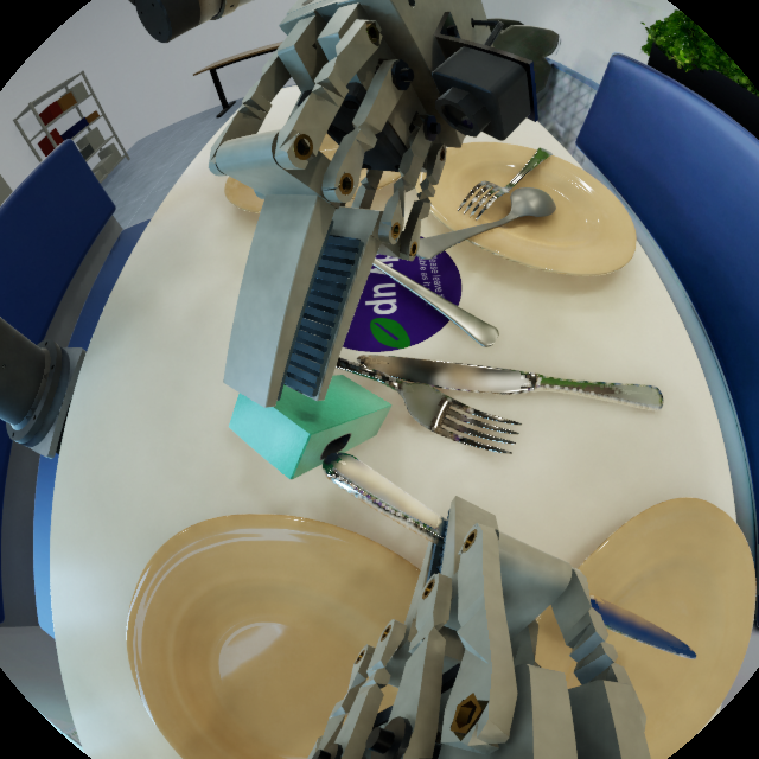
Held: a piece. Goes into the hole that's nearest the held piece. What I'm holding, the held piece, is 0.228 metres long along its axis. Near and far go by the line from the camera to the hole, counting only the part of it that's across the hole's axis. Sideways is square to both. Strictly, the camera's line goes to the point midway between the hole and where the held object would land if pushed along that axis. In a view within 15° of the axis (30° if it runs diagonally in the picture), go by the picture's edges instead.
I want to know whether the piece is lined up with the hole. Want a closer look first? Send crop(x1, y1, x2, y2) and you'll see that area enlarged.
crop(200, 360, 450, 610)
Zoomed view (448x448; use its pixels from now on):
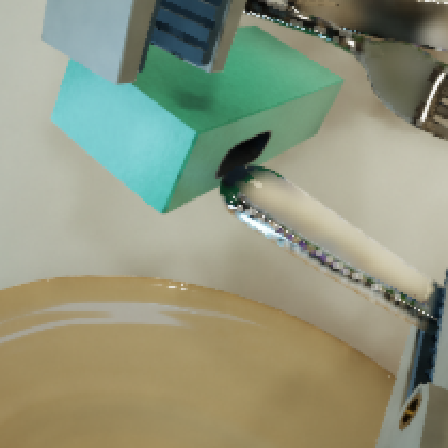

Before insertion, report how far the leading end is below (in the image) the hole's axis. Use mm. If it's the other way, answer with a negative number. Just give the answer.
+6.4

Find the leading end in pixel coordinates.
[229, 174]

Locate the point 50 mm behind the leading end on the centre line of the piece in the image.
[410, 294]

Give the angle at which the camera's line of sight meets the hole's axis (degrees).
73 degrees

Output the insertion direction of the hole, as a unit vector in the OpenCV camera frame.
[-0.82, -0.48, 0.30]

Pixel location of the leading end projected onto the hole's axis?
[248, 155]

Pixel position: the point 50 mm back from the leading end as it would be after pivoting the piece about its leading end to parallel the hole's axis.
[411, 294]

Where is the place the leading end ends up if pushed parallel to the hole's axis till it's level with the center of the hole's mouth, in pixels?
[226, 172]
